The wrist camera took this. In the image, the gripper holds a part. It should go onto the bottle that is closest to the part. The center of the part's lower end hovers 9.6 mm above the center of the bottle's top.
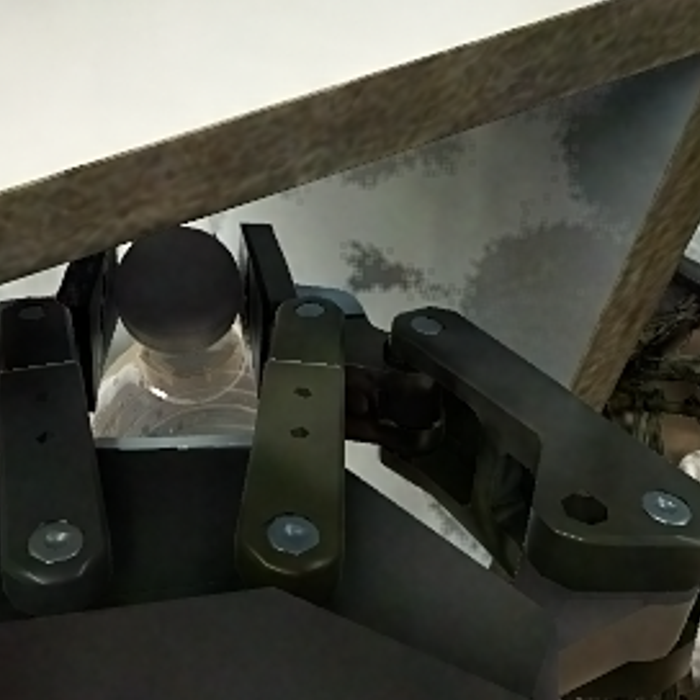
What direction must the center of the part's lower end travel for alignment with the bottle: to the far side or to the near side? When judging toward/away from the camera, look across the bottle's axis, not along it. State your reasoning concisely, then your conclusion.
Bottom at (178,297), bottle at (187,332)
Gap along the axis ≈ 9.6 mm
Pushed straight on, it lands at (183,322)
Its miss has a component of 10.6 px to the far side
Scale that way ≈ 3.76 px/mm
Offset = 10.6 / 3.76 = 2.8 mm
=> near side
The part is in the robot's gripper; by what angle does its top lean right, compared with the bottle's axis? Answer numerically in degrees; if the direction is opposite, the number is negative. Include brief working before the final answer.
Bottom at (178,297)
10 mm back along its center line: (177,278)
If it were straight, that would be at (173,268)
The difference has a component of 2.3 px right
At about 4.91 px/mm, that's 2.3 / 4.91 = 0.5 mm
Its top leans asin(0.5 / 10) = 3° that way, so its bottom points left
=> 3
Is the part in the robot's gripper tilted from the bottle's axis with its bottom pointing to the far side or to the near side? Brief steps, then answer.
If it were straight, the part would be seen about 36° from end-on
It's seen about 22° from end-on
Its top leans 36 - 22 = 14° to the near side, so its bottom points to the far side
=> far side
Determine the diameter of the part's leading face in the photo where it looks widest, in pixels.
124 px
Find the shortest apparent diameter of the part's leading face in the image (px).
114 px
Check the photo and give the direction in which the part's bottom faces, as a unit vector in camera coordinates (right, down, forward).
[-0.03, 0.43, 0.90]
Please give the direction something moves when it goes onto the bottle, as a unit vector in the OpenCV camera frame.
[0.06, 0.63, 0.78]
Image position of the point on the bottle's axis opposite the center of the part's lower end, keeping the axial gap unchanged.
(183,307)
